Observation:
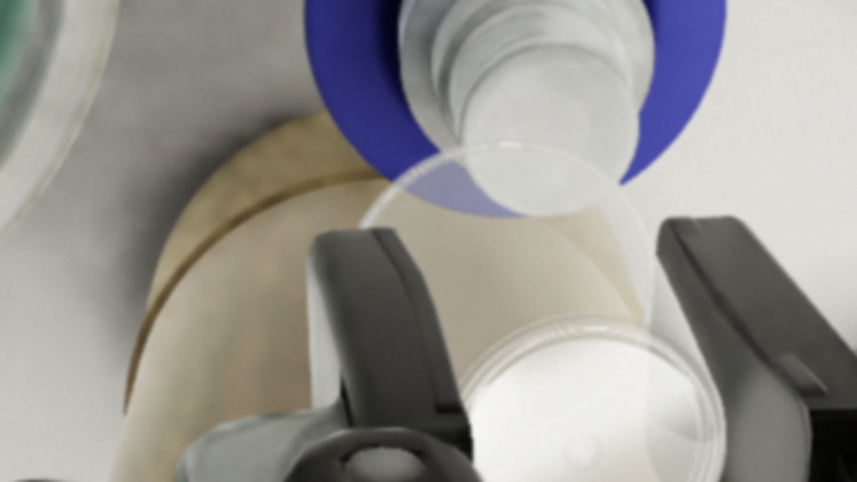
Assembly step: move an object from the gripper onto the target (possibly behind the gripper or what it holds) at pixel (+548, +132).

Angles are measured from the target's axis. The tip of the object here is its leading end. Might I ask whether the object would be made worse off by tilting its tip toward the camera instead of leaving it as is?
Yes
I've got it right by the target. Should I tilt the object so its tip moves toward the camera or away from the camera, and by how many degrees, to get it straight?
Tip away from the camera, 3°
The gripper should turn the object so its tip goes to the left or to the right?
So the tip goes to the right.
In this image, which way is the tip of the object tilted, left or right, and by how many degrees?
Left, 7 degrees
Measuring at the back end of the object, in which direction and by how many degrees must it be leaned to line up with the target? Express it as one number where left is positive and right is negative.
+7°
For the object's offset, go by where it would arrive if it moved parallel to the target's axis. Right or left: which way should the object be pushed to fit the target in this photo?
It should be pushed to the right.
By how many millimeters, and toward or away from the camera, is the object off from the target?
5 mm away from the camera.
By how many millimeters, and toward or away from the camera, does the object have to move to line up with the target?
5 mm toward the camera.
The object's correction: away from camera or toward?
Toward the camera.
